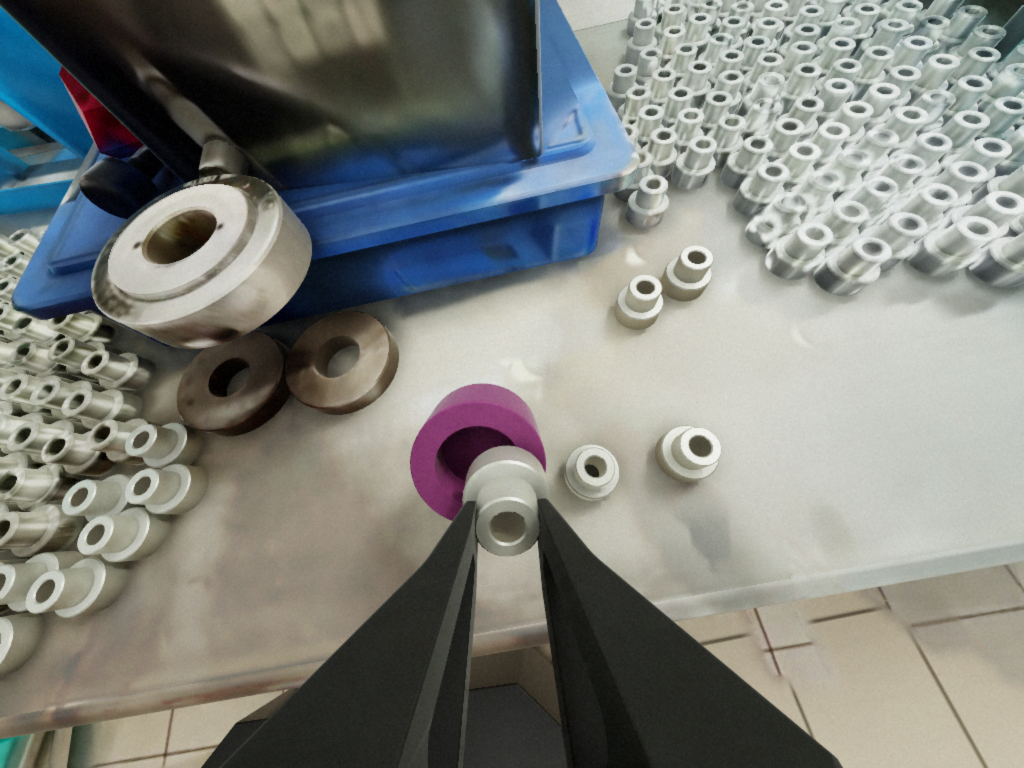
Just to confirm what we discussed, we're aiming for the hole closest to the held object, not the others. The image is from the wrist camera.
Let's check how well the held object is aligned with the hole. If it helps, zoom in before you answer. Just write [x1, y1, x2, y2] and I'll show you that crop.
[390, 360, 610, 580]
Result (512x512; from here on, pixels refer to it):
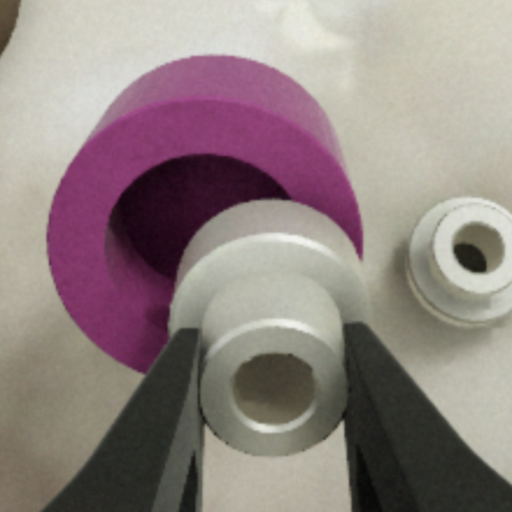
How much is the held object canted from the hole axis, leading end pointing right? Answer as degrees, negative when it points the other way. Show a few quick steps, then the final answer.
Leading end at (270, 286)
20 mm back along its center line: (273, 363)
If it were straight, that would be at (271, 363)
The difference has a component of 1.5 px right
At about 7.54 px/mm, that's 1.5 / 7.54 = 0.2 mm
Its rear end leans asin(0.2 / 20) = 1° that way, so its leading end points left
So: -1
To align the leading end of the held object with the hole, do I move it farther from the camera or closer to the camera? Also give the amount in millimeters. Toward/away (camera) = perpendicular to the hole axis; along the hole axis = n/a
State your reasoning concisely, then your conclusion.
Leading end at (270, 286), hole at (205, 249)
Gap along the axis ≈ 2.0 mm
Pushed straight in, it lands at (269, 279)
Its miss has a component of 27.0 px farther from the camera
Scale that way ≈ 5.74 px/mm
Offset = 27.0 / 5.74 = 4.7 mm
So: Closer, 4.7 mm
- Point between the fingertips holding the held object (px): (272, 359)
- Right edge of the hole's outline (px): (306, 254)
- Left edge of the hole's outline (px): (103, 244)
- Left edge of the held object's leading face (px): (176, 281)
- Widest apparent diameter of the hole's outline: 202 px
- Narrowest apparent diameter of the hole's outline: 184 px
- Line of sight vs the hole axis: 27 degrees
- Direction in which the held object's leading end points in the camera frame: [-0.04, -0.22, 0.97]
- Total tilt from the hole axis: 1 degree
